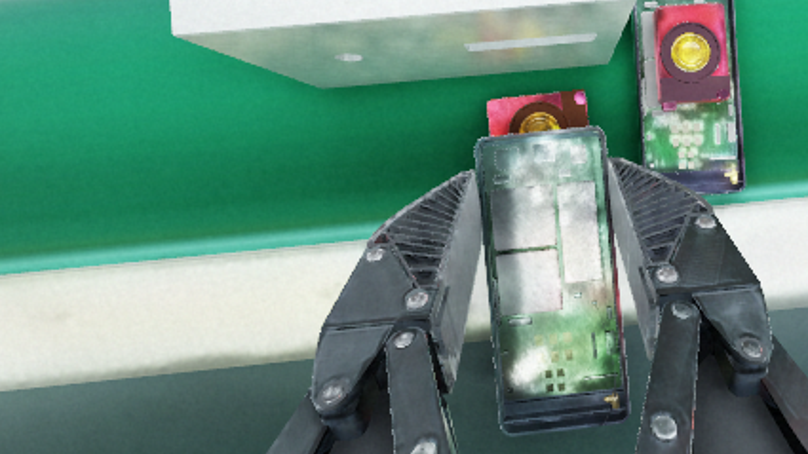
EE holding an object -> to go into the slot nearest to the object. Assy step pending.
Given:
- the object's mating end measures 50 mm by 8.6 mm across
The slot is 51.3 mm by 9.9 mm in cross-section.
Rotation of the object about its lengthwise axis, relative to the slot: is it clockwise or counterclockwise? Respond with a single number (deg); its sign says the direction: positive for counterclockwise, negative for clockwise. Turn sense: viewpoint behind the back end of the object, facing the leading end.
0
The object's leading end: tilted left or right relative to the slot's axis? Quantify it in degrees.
1° left
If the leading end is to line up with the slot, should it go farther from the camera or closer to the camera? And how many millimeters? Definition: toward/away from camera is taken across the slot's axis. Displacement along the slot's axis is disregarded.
Hard to tell from this view: somewhere between 1.0 mm farther and 12.0 mm farther. A closer look or another angle would help.
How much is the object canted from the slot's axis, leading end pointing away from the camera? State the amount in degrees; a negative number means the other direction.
-1
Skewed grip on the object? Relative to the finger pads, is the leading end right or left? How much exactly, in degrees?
0°
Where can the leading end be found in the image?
x=539, y=132
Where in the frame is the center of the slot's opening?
x=531, y=42
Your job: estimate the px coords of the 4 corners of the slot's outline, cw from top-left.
x=463, y=44, x=596, y=32, x=594, y=40, x=468, y=51
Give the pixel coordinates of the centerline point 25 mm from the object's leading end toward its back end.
x=546, y=196
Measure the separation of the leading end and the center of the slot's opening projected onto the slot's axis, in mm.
36.0
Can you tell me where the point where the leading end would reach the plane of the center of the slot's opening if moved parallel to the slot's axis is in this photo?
x=531, y=39
